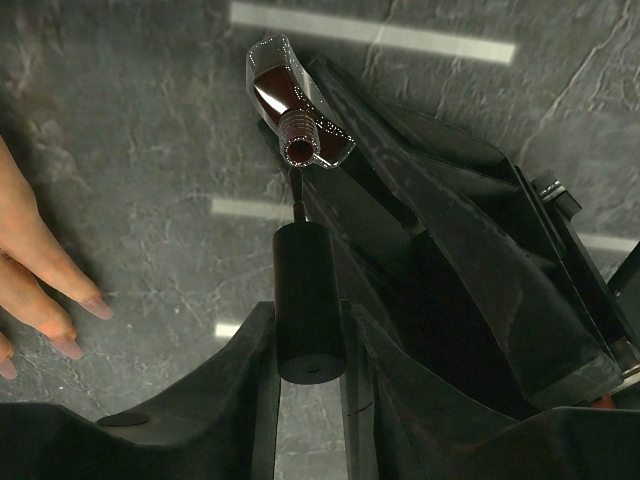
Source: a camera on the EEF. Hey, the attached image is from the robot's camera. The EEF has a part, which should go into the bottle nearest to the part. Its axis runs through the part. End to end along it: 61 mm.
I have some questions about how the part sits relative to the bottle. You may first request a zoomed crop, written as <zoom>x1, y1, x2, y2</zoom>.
<zoom>240, 110, 370, 240</zoom>
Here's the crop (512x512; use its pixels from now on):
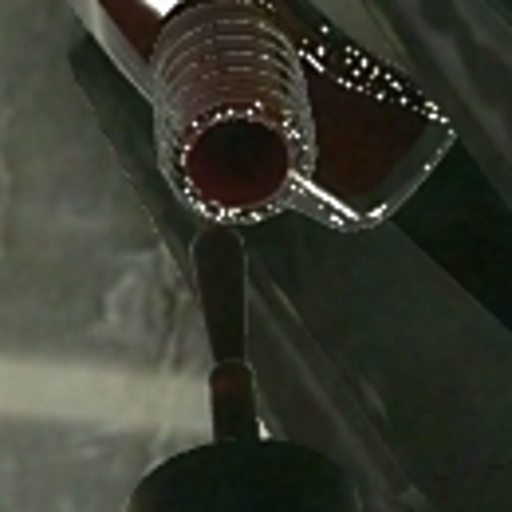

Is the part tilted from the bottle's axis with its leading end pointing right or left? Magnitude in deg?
1° left

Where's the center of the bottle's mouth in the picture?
(238, 163)

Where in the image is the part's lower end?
(217, 239)

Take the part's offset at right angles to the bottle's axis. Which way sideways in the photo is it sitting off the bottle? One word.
left

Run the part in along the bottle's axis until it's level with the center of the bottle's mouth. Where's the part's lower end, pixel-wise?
(213, 167)

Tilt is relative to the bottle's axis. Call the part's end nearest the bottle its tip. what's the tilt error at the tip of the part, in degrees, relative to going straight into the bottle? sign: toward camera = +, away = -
+10°

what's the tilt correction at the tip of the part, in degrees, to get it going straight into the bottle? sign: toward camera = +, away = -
-10°

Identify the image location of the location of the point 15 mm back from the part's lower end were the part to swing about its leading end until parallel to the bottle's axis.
(224, 367)

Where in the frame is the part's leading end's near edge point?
(215, 219)
